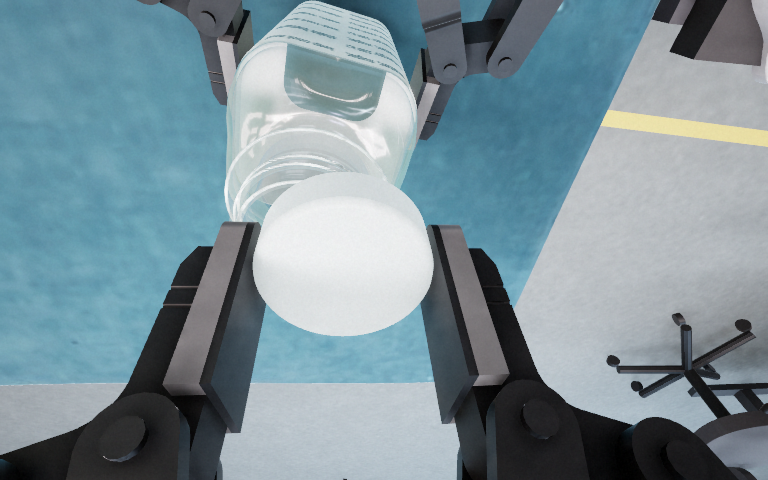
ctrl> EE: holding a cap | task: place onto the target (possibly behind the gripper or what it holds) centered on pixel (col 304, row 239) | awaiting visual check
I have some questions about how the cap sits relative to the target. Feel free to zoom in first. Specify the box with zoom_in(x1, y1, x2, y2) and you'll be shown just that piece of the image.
zoom_in(170, 80, 570, 480)
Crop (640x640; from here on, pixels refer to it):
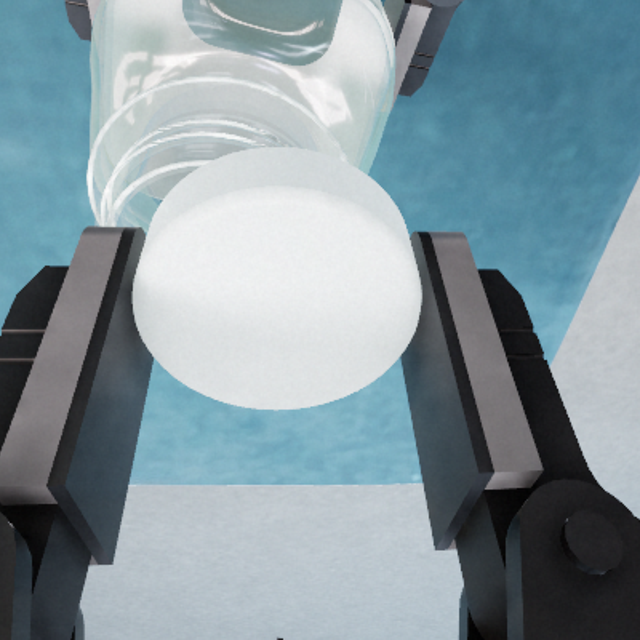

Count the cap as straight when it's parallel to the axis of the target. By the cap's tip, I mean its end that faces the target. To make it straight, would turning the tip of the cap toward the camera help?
Yes

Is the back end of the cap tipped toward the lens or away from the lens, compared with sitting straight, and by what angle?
Toward the lens, 3°

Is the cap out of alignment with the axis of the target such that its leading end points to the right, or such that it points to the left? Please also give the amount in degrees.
left, 1°

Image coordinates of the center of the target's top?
(215, 255)

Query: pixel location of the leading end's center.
(281, 266)

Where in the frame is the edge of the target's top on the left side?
(101, 244)

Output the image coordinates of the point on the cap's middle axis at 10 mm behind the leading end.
(280, 310)

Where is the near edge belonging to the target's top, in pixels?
(221, 160)

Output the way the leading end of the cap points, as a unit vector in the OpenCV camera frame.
[-0.08, -0.58, 0.81]

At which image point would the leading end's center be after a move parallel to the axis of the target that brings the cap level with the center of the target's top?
(281, 259)
